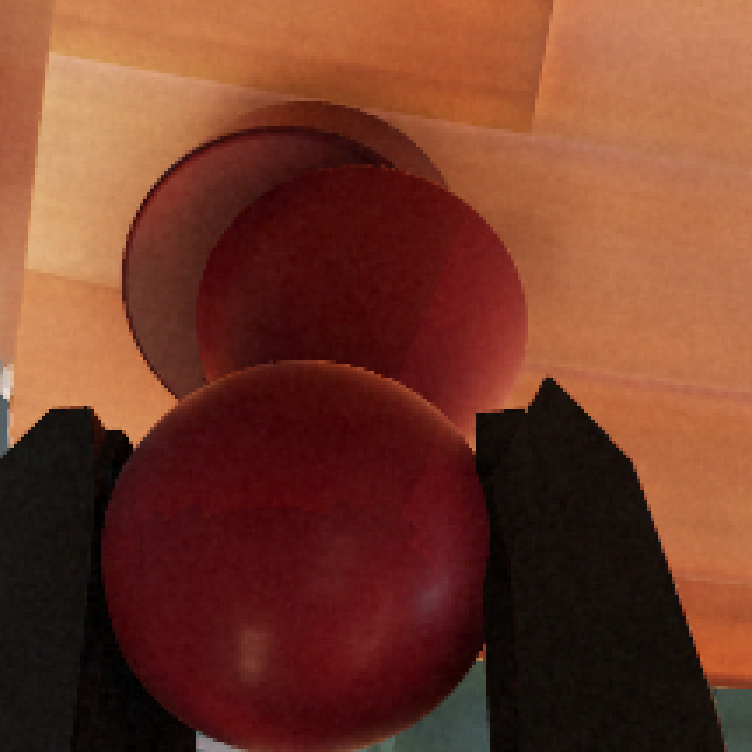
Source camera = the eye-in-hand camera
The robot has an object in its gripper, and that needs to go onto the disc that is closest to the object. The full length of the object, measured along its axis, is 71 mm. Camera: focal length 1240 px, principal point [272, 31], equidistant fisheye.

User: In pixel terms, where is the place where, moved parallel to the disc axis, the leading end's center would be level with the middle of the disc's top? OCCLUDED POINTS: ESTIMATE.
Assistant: [361, 322]
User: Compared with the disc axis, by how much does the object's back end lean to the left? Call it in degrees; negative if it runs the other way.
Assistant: 1
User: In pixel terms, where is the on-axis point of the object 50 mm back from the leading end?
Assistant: [311, 530]
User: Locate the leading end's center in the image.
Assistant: [361, 324]
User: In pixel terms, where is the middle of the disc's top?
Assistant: [284, 293]
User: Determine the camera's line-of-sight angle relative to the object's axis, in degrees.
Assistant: 20°
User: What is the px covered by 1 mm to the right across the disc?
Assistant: 8.5
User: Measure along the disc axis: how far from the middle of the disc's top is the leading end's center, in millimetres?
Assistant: 0 mm
